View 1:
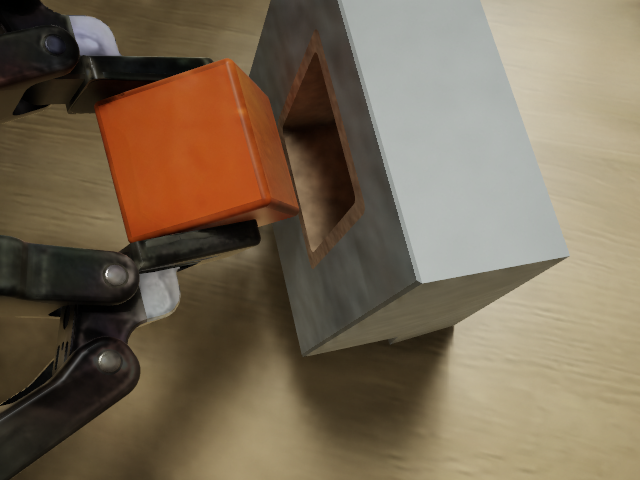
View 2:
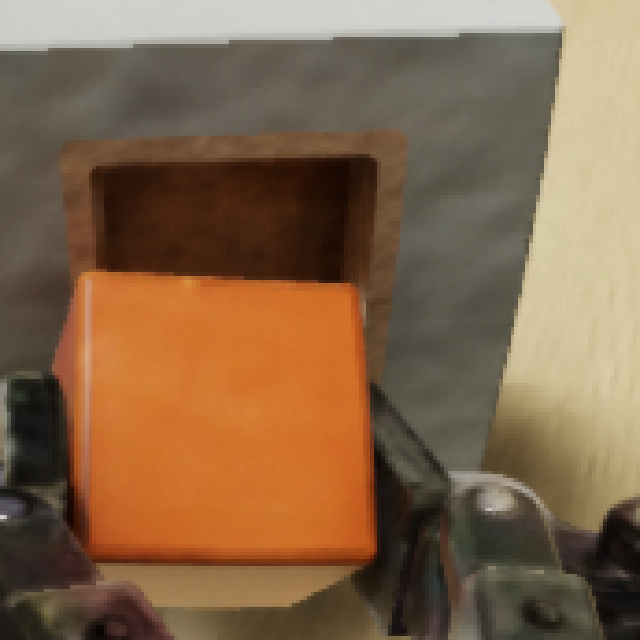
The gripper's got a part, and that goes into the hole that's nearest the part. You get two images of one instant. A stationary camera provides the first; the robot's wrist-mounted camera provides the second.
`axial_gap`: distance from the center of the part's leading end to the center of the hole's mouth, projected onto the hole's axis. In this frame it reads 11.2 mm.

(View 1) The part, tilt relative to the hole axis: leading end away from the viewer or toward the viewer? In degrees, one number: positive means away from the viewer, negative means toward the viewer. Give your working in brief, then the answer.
If it were straight, the part would be seen about 75° from end-on
It's seen about 100° from end-on
Its tail end leans 100 - 75 = 25° away from the viewer, so its leading end points toward the viewer
So: -25

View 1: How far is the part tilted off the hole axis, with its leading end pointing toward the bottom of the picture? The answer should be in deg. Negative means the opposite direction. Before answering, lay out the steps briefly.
Leading end at (270, 142)
30 mm back along its center line: (171, 173)
If it were straight, that would be at (160, 153)
The difference has a component of 20.7 px toward the bottom of the picture
At about 3.68 px/mm, that's 20.7 / 3.68 = 5.6 mm
Its tail end leans asin(5.6 / 30) = 11° that way, so its leading end points toward the top of the picture
So: -11

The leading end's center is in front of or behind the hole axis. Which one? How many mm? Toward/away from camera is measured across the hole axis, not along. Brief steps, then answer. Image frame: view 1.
View 1: leading end at (270, 142), hole at (313, 159)
View 2: leading end at (194, 325), hole at (234, 276)
Let g be the gap along the axis, d the offset away from view 1's camera, and s the offset downward in view 1
s ≈ -5.8 mm
In view 1 it looks 11.5 mm out along the axis: 0.95 g + 0.32 d + 0.01 s = 11.5
In view 2 it looks -6.5 mm across the axis (right is positive): -0.49 d + 0.87 s = -6.5
Solving: g = 11.2 mm, d = 3.0 mm
So: behind, 3.0 mm

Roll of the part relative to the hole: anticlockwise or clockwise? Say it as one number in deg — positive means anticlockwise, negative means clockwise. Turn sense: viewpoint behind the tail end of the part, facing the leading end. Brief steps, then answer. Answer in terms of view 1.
Across its leading end, its midline runs from (252, 76) to (288, 210)
Matched to the hole, that would run from (256, 81) to (285, 207)
So it's rolled about 11° clockwise
So: -11

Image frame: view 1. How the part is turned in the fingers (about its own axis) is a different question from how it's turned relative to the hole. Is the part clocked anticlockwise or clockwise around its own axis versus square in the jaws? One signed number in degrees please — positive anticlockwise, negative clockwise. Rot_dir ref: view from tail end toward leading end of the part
-1

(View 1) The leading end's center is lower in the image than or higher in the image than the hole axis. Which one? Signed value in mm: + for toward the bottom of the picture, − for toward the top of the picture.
-5.8

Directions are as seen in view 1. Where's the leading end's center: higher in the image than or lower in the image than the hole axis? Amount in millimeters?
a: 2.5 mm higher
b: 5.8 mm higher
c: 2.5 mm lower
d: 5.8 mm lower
b
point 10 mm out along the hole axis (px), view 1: (279, 163)
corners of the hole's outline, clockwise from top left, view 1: (316, 48), (356, 200), (311, 253), (281, 128)
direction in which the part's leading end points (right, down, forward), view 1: [0.95, -0.27, -0.15]
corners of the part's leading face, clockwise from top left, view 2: (79, 263), (362, 279), (284, 373), (50, 363)
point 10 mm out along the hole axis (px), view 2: (238, 317)
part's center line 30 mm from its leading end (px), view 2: (197, 523)
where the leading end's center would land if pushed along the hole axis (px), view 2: (192, 278)
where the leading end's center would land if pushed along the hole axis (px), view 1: (308, 139)

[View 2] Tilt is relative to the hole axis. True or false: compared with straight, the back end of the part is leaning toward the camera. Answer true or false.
false

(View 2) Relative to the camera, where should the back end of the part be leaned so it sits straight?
Toward the camera

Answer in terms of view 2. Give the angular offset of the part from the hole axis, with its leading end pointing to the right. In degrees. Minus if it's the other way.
2

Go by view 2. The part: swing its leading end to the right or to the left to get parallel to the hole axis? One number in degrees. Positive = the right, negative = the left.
-2
